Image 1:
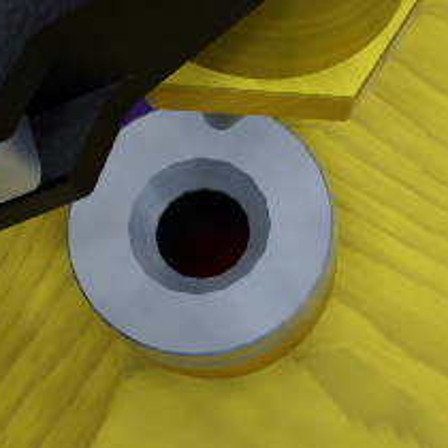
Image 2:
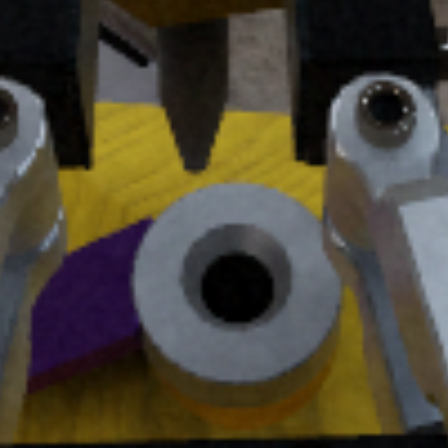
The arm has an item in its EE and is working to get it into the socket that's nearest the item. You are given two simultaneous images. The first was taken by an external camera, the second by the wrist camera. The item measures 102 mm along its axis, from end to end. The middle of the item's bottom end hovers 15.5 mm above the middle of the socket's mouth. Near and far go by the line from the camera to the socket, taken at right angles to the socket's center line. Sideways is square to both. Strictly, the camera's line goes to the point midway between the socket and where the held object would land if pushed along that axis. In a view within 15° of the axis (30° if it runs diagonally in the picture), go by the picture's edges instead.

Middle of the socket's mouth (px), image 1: (199, 225)
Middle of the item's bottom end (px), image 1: (220, 114)
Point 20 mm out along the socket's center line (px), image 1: (169, 162)
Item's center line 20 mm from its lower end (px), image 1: (238, 28)
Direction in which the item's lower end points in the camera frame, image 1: [-0.16, 0.27, 0.95]
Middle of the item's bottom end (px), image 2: (195, 164)
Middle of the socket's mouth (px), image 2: (236, 275)
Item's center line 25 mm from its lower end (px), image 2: (192, 7)
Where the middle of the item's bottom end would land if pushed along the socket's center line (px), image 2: (199, 235)
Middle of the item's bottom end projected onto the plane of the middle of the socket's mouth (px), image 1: (240, 166)
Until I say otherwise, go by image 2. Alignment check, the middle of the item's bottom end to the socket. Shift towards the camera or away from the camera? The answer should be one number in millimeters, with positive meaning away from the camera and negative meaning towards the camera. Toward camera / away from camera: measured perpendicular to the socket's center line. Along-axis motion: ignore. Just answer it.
-6.4
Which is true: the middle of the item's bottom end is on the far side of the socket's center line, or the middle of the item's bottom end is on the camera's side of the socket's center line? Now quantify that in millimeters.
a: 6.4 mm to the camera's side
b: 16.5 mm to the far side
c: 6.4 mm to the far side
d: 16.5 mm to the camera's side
c
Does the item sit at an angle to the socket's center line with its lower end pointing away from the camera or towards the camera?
Towards
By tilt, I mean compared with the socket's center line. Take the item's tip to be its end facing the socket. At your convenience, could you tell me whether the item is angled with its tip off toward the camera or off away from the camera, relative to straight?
Toward
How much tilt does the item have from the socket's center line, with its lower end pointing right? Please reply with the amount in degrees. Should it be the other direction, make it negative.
-2
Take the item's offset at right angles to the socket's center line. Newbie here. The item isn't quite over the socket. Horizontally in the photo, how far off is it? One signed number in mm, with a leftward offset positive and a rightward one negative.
+5.2 mm
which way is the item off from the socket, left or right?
left
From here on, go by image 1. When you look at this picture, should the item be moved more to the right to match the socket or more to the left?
left
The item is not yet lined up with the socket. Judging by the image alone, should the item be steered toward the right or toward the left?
Toward the left
